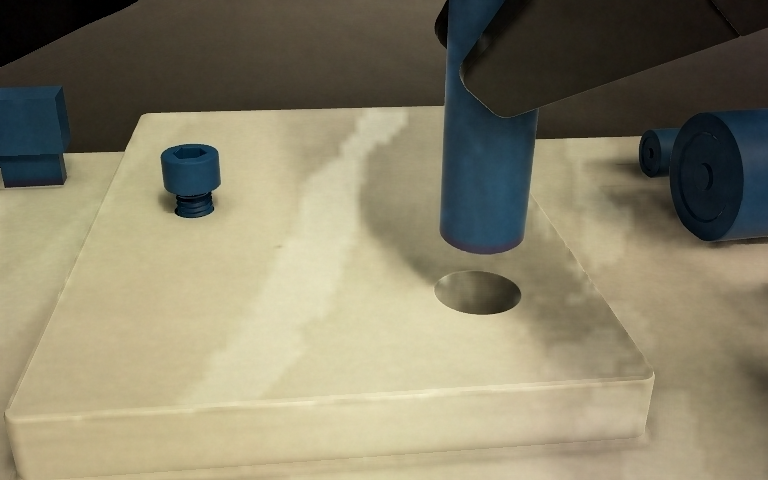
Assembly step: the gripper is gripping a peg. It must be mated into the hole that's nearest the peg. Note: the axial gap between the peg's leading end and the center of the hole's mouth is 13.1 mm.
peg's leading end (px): [481, 232]
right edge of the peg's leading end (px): [524, 235]
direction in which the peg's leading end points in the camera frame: [0.00, 0.83, 0.55]
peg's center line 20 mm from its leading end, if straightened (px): [489, 131]
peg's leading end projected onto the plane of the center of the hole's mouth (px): [477, 292]
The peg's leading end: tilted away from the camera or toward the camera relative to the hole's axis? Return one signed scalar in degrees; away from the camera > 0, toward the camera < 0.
+7
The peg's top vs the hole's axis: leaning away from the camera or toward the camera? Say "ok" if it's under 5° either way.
toward
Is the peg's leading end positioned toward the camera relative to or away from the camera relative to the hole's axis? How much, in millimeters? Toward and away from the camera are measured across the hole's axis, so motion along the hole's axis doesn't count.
0.4 mm toward
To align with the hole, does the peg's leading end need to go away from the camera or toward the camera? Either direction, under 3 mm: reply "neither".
neither
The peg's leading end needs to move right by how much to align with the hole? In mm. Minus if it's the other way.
0.0
